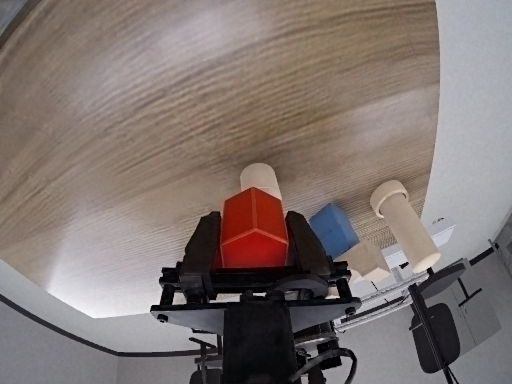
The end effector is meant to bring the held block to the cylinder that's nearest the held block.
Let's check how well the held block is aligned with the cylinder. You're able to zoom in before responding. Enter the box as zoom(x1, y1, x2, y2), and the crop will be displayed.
zoom(200, 170, 320, 290)
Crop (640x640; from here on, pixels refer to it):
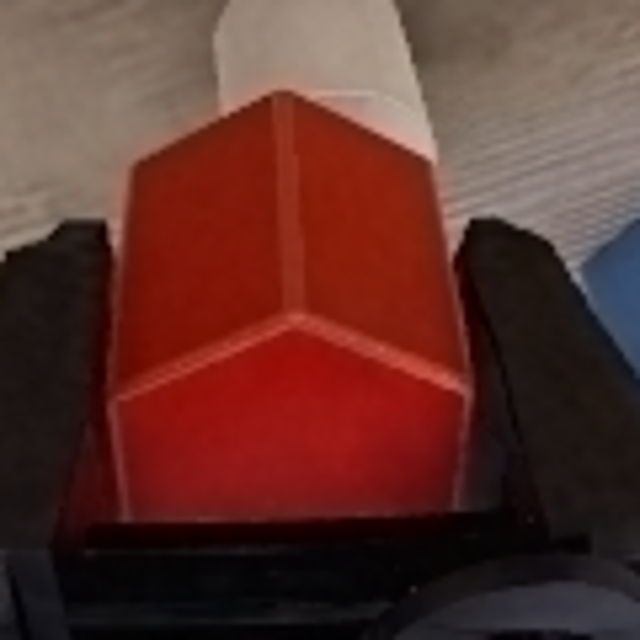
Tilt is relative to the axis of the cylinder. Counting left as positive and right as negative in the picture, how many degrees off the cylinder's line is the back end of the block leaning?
4°
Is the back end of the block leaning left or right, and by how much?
Left, 4°
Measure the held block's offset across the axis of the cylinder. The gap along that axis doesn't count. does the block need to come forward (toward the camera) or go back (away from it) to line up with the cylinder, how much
back, 2.5 mm
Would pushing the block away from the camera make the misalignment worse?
No
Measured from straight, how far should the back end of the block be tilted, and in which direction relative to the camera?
7°, away from the camera
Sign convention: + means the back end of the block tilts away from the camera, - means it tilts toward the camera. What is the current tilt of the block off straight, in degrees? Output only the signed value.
-7
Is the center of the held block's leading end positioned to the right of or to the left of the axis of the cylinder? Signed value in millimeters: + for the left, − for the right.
8.2
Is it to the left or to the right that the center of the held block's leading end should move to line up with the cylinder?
right
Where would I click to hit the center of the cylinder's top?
[334, 172]
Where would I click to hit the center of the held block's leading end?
[281, 226]
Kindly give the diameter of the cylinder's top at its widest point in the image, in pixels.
209 px
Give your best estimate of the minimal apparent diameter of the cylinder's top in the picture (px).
146 px
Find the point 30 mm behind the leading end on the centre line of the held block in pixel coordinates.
[289, 398]
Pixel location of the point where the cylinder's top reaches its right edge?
[438, 154]
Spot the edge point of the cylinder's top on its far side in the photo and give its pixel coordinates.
[344, 241]
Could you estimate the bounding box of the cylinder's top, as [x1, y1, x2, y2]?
[229, 93, 437, 243]
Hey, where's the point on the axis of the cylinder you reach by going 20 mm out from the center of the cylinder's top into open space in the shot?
[356, 283]
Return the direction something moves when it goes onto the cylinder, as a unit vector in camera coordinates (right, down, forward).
[-0.12, -0.67, 0.73]
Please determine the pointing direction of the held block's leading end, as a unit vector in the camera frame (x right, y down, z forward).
[-0.04, -0.58, 0.81]
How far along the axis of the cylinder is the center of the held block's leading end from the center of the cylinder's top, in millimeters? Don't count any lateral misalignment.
10.5 mm
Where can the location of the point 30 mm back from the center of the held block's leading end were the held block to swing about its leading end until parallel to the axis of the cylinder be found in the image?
[310, 416]
